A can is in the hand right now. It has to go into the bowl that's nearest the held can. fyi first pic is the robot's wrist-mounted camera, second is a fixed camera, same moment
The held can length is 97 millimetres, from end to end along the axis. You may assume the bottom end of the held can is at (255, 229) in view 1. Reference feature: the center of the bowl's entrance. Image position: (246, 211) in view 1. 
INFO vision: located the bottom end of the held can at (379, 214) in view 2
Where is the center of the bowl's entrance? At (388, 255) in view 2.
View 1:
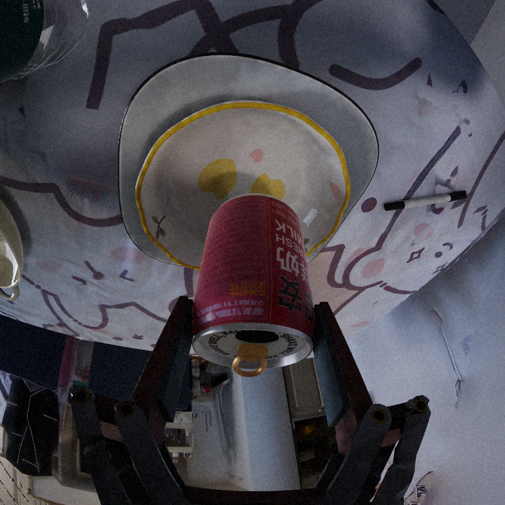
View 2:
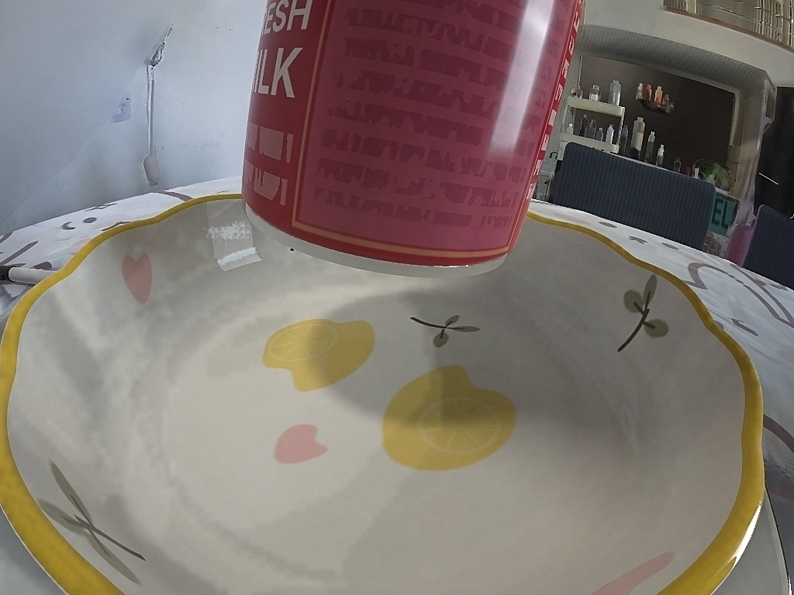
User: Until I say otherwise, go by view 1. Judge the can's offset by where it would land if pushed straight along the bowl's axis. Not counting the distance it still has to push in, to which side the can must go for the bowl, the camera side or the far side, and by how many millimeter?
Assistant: To the camera side, 14.3 mm.

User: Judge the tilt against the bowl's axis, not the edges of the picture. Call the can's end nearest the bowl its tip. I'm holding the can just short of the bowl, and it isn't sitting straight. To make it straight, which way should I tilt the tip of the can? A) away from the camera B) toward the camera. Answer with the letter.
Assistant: B

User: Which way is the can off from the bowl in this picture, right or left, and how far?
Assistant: Right, 4.2 mm
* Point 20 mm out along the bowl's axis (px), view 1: (248, 231)
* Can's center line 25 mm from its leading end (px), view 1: (254, 256)
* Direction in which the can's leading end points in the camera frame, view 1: [0.02, -0.73, 0.68]
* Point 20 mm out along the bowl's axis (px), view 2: (397, 157)
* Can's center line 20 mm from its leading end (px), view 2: (396, 132)
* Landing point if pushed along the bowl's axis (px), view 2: (377, 233)
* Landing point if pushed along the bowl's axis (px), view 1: (254, 225)

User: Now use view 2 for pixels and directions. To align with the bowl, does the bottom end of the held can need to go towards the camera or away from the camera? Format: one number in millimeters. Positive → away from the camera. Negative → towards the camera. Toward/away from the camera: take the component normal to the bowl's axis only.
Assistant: -14.6

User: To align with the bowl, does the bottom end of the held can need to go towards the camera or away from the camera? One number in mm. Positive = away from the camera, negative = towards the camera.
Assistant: -14.6

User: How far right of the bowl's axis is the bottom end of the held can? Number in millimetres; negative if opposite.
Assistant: -2.8

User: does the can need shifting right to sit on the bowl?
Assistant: yes
